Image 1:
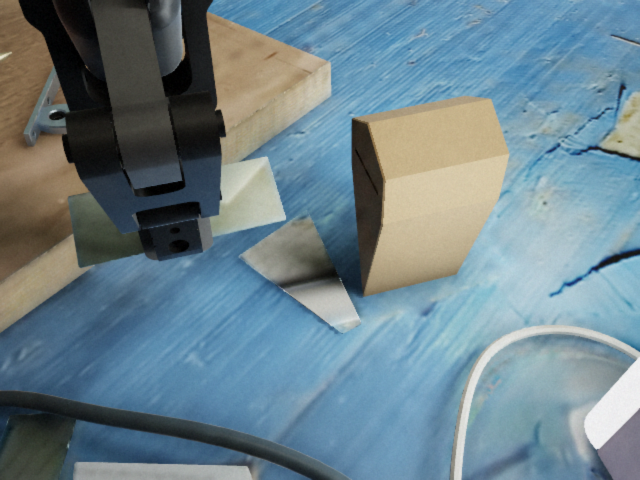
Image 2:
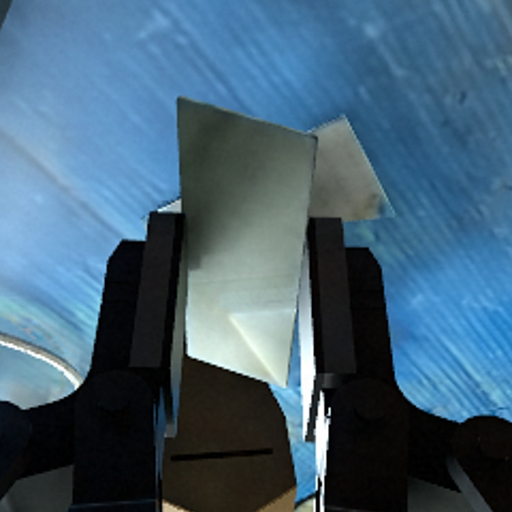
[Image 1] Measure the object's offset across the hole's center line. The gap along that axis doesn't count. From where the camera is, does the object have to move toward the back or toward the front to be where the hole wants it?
front
